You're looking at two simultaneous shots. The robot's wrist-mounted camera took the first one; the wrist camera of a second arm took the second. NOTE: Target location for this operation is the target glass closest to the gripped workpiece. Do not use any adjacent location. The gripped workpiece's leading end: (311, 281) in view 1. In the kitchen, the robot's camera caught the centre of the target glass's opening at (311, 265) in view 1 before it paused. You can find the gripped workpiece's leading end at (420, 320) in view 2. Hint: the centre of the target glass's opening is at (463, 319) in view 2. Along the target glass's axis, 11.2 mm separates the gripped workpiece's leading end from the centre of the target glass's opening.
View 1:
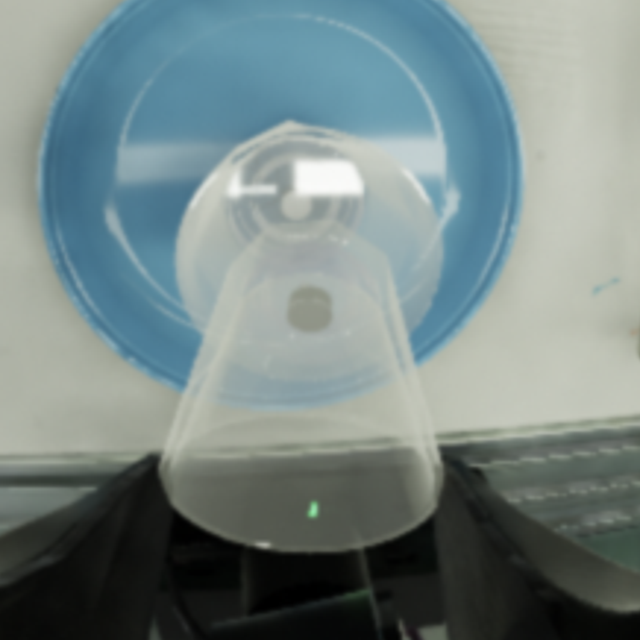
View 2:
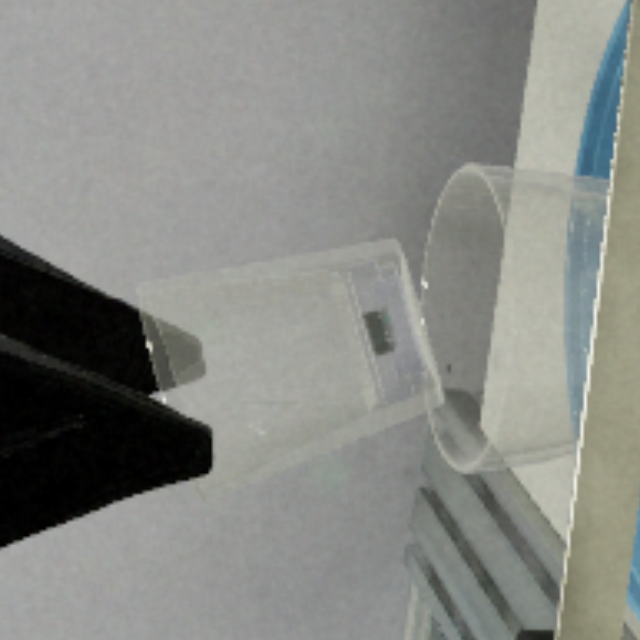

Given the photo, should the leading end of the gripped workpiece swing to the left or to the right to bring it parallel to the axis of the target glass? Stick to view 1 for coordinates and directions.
Left

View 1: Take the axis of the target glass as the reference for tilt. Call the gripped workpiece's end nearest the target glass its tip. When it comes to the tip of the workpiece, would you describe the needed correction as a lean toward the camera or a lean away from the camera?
Away

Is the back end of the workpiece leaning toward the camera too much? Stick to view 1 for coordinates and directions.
No

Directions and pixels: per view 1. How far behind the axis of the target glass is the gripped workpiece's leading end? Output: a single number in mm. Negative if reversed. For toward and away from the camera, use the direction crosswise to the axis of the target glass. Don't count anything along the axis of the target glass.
0.3
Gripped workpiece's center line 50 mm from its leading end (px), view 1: (304, 425)
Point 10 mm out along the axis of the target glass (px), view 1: (314, 277)
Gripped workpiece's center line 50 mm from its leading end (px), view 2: (237, 374)
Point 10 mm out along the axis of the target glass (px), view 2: (426, 319)
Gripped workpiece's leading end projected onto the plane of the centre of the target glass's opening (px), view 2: (462, 320)
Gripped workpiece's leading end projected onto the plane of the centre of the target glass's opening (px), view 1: (308, 267)
